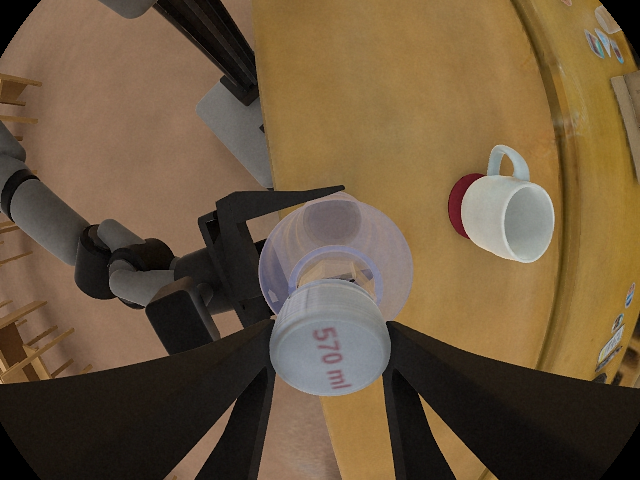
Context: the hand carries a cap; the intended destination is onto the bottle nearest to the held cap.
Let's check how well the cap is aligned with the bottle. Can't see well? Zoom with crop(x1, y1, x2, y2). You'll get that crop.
crop(250, 250, 400, 400)
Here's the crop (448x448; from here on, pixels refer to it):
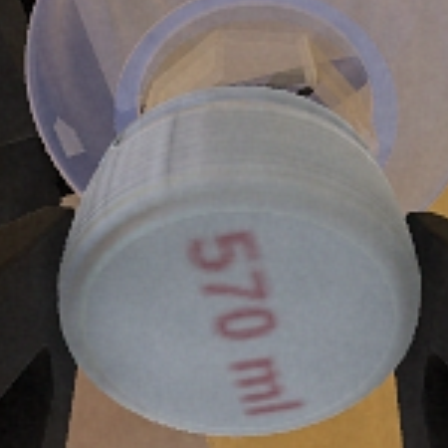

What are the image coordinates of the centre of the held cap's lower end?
(238, 215)

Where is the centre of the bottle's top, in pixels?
(256, 183)

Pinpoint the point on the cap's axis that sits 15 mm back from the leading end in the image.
(239, 308)

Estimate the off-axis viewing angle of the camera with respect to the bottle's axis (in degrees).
28 degrees

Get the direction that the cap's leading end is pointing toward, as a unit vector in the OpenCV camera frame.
[0.02, -0.29, 0.96]

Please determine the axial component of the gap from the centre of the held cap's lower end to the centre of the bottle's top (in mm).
1.9 mm

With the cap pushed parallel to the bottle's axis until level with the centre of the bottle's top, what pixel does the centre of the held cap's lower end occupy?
(238, 206)

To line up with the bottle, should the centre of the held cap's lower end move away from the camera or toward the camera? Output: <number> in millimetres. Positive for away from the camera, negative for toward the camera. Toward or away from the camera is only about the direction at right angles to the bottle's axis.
-2.9

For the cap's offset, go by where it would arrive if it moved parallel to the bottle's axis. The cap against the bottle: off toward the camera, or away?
away

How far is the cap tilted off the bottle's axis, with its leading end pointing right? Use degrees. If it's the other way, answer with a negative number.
-1

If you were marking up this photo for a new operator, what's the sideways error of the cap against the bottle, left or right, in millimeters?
Left, 1.9 mm

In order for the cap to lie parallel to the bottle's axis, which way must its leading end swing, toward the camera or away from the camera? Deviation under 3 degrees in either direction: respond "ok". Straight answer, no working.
away
